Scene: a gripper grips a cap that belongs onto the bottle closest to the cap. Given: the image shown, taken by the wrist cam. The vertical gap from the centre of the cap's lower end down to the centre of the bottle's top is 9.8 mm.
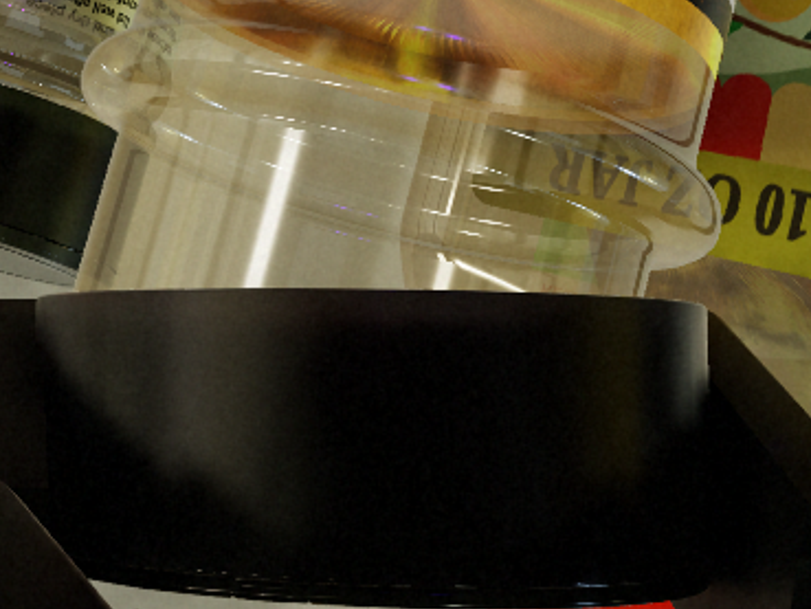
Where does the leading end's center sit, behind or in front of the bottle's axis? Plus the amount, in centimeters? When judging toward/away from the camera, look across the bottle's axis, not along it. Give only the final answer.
In front, 0.05 cm

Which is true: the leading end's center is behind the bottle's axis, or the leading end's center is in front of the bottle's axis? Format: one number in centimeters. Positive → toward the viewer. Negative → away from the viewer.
0.05

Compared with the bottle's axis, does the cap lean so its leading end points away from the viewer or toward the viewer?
Toward

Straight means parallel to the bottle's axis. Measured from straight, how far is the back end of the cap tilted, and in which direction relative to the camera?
5°, away from the camera

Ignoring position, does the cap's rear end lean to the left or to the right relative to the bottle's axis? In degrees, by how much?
Right, 15°
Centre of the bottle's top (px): [377, 192]
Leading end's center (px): [359, 302]
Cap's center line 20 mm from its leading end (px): [360, 540]
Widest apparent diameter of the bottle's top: 622 px
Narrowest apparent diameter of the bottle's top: 112 px
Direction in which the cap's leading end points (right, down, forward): [0.02, -0.99, 0.12]
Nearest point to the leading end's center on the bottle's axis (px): [349, 300]
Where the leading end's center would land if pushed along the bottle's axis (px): [388, 194]
